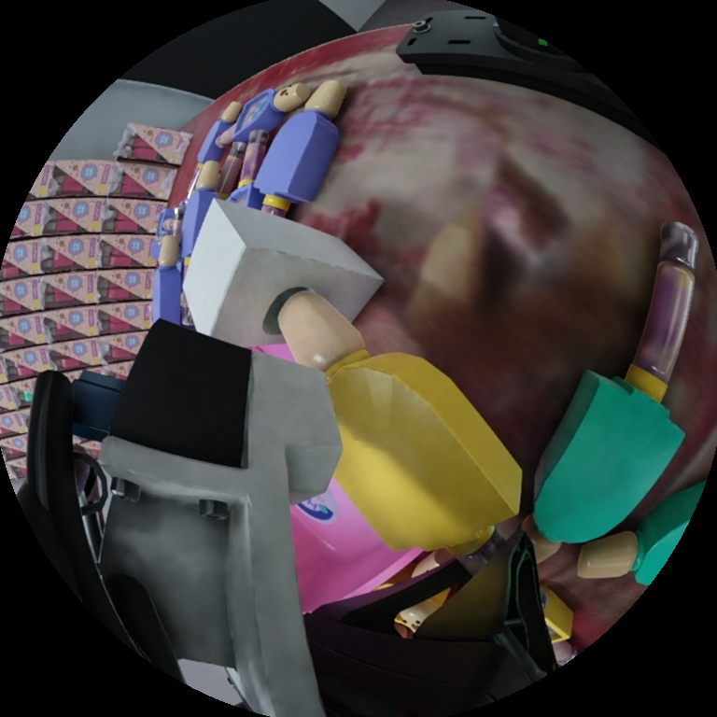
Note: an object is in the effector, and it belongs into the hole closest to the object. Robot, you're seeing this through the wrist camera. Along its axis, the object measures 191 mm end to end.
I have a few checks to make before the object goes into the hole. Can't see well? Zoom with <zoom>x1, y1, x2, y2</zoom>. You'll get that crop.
<zoom>160, 230, 470, 540</zoom>
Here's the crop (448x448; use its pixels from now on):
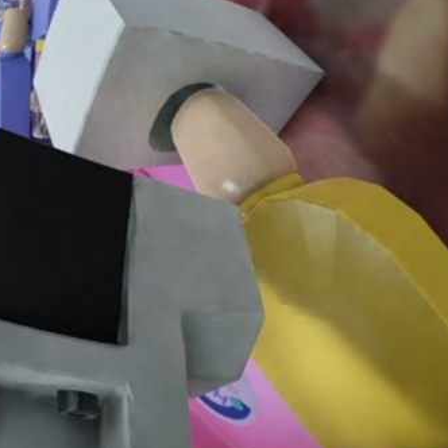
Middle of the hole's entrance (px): (187, 119)
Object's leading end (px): (196, 109)
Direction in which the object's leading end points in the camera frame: [-0.59, -0.77, 0.25]

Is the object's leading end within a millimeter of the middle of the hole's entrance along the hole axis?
Yes
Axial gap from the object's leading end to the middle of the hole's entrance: 1 mm
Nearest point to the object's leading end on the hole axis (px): (189, 121)
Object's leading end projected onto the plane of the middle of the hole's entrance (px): (195, 108)

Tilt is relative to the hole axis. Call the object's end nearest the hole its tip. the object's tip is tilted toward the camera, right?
yes

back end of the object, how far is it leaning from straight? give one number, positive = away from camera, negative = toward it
+4.1°

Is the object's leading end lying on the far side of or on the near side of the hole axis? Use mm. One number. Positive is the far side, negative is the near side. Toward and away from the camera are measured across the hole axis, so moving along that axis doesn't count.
-2

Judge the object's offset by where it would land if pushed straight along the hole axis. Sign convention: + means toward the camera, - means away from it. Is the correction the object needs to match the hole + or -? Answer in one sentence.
The correction is -.
